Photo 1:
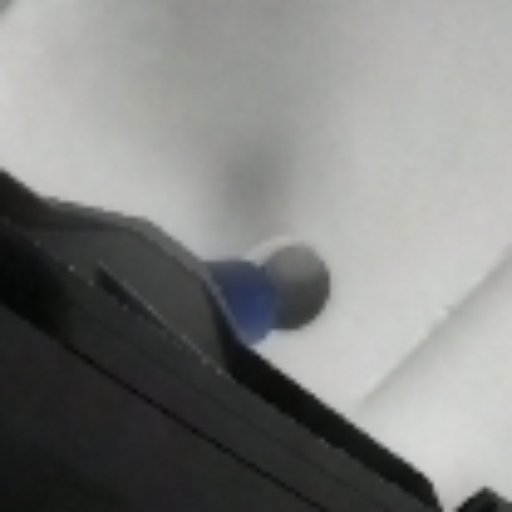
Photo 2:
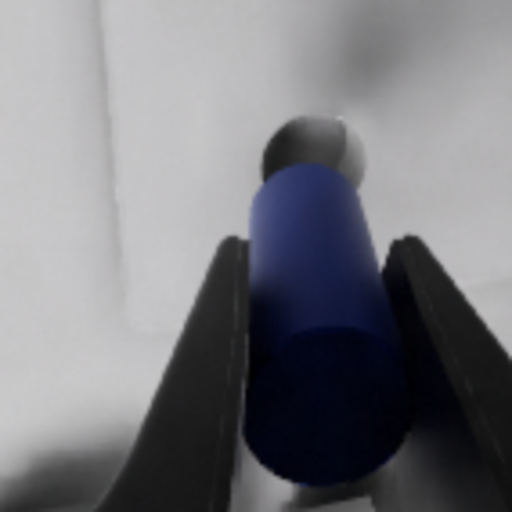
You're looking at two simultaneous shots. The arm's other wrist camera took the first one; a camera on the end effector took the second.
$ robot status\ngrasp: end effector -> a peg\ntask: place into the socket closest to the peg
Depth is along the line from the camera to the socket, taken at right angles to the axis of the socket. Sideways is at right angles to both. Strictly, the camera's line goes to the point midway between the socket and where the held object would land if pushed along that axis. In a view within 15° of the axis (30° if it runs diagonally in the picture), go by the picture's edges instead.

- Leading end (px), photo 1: [234, 304]
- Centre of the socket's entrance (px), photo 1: [283, 284]
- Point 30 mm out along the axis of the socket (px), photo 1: [239, 277]
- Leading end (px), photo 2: [306, 216]
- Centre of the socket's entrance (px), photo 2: [315, 165]
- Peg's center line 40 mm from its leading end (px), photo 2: [323, 360]
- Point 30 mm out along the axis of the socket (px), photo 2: [363, 237]
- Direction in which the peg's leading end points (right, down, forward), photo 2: [-0.15, -0.19, 0.97]
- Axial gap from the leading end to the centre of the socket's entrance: 20 mm
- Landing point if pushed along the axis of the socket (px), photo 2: [281, 171]
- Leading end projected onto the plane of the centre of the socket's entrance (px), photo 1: [263, 306]
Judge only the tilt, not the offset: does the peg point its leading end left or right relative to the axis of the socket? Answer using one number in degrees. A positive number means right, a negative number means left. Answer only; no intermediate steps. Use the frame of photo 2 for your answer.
7
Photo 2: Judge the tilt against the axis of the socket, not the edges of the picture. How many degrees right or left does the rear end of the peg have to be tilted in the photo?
7° right.
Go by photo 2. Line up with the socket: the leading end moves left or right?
Right
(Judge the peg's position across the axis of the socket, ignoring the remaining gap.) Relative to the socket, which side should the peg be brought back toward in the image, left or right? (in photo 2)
Right
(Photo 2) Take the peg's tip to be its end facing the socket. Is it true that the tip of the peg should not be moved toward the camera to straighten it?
No
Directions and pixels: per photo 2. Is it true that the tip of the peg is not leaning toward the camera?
Yes
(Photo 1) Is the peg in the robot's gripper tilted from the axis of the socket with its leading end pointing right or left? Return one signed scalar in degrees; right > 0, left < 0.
8
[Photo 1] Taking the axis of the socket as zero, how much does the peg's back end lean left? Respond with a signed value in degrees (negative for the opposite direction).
8
